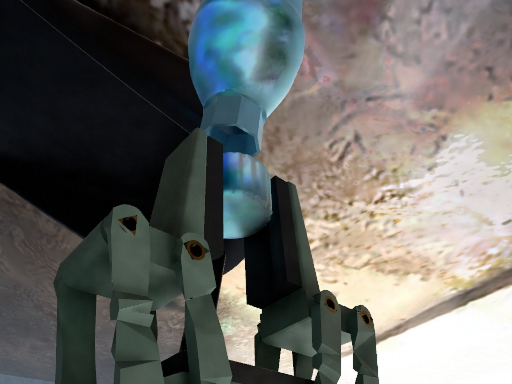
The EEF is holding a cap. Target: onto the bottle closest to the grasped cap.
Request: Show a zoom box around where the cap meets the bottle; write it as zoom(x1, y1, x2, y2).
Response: zoom(150, 90, 300, 240)
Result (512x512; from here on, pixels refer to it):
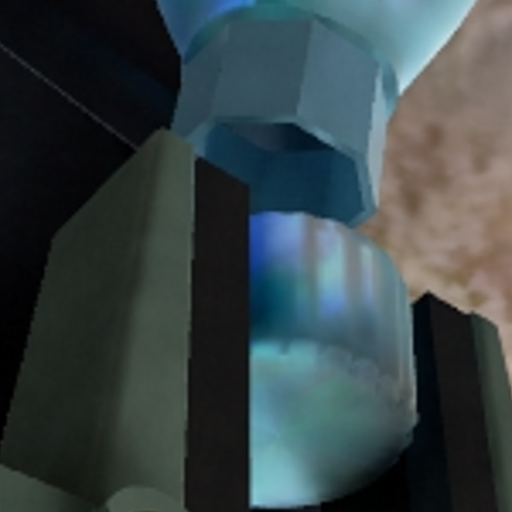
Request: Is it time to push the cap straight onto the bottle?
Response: Not yet. Swing the cap's tail end 6.9° left and 6.5° farther from the camera, pivoting on its leading end. Shift the cap 3.2 mm left and 5.9 mm closer to the camera. Then guide it straight on.
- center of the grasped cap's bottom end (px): (277, 304)
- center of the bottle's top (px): (271, 186)
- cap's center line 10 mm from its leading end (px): (277, 368)
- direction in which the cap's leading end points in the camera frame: [-0.04, -0.76, 0.64]
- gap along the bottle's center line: 13.0 mm
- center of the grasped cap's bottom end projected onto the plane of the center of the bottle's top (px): (291, 221)
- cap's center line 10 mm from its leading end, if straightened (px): (266, 372)
